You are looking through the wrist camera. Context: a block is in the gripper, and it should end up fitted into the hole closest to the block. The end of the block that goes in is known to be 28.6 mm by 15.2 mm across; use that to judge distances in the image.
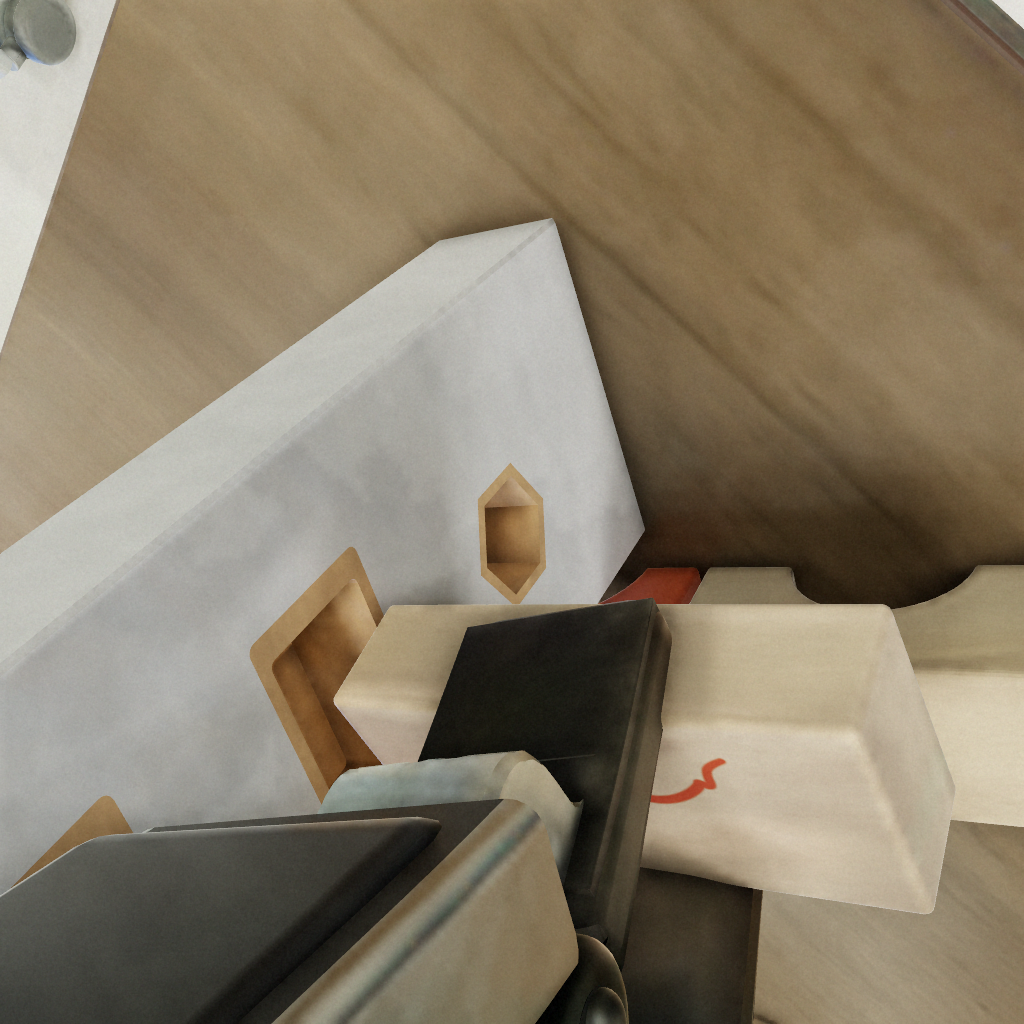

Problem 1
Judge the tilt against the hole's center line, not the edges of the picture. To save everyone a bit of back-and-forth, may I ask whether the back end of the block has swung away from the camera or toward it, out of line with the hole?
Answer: Toward

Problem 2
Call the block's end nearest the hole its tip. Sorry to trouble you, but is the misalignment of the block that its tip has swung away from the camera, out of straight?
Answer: Yes

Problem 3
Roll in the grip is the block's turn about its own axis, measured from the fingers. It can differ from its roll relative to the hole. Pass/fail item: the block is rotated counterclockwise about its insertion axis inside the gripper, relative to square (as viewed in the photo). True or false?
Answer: True

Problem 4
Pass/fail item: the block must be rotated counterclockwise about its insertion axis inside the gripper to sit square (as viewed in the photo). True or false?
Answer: False

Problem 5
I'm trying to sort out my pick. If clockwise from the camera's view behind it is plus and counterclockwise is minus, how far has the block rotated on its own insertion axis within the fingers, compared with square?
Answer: -3.2°

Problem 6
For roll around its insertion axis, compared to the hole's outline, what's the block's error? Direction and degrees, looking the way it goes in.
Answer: Counterclockwise 12.3°

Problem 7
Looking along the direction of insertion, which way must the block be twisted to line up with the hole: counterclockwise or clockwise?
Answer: clockwise

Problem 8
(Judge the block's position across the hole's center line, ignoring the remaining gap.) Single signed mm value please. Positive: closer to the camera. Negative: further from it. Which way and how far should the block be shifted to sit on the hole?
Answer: 6.4

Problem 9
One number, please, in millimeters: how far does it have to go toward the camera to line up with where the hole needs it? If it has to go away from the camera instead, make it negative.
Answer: +6.4 mm

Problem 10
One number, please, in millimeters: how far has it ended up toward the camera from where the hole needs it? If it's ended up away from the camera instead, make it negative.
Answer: -6.4 mm
